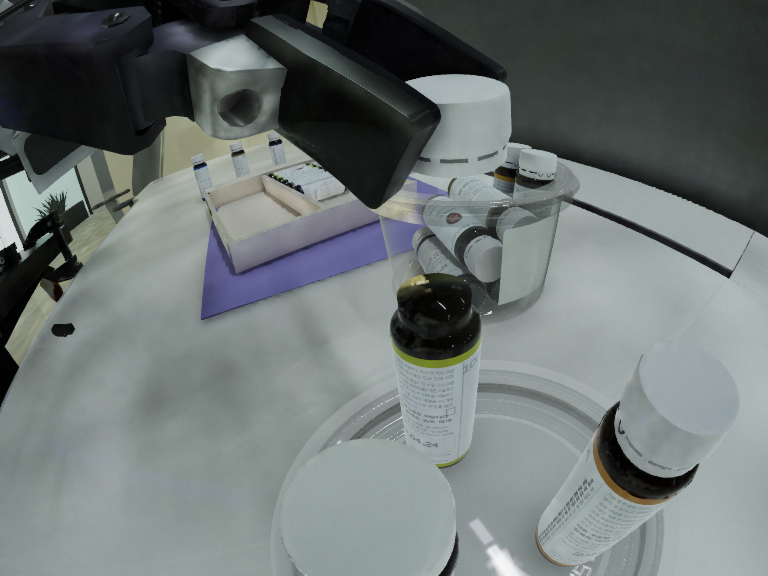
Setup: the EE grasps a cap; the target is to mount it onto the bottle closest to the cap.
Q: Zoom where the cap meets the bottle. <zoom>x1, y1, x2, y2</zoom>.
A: <zoom>270, 20, 640, 390</zoom>
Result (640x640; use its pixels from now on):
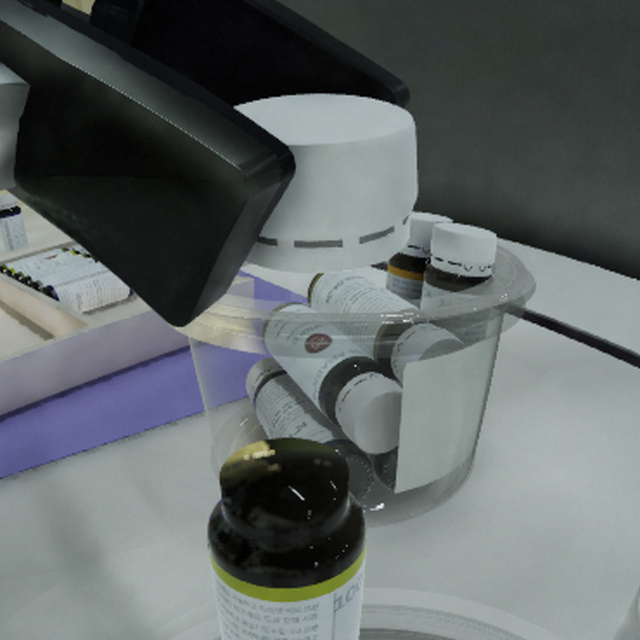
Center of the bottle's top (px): (283, 471)
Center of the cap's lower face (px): (316, 230)
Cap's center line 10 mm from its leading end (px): (311, 145)
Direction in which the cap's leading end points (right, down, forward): [0.15, 0.68, 0.72]

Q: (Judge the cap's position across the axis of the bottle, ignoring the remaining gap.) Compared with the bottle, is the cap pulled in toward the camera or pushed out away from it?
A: Pulled in

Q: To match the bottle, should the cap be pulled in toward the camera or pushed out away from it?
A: Pushed out

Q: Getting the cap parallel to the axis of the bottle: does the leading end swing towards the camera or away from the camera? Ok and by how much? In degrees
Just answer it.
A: 13° towards

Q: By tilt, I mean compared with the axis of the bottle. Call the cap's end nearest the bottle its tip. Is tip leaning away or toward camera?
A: away
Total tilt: 13°
